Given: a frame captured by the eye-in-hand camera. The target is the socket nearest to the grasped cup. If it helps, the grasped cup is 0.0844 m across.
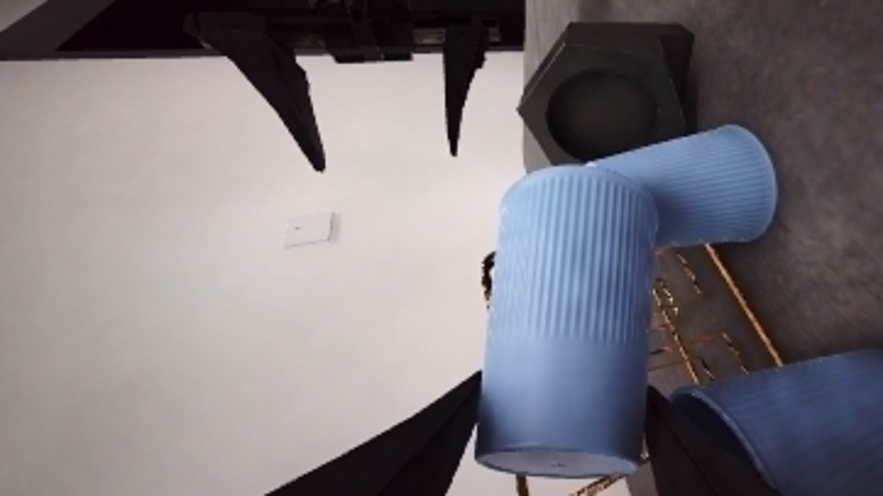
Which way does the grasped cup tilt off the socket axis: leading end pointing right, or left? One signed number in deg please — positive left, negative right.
1

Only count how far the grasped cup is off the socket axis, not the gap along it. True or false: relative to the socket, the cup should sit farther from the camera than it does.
True

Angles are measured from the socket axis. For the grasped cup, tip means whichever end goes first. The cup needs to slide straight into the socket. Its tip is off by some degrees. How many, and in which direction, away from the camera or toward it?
2 degrees, toward the camera.

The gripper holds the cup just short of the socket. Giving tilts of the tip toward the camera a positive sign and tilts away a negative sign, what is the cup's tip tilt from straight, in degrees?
+2°
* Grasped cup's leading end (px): [579, 221]
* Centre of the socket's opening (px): [602, 121]
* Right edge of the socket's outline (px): [658, 126]
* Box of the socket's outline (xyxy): [546, 69, 659, 164]
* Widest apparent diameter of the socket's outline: 113 px
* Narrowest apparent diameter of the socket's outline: 96 px
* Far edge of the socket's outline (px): [598, 164]
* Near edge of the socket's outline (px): [607, 68]

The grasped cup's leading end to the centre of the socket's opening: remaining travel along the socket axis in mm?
Unclear at this size: roughly 91 to 122 mm. A closer look would help.
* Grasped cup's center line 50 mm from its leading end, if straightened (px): [570, 306]
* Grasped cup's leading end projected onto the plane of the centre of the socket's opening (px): [590, 112]
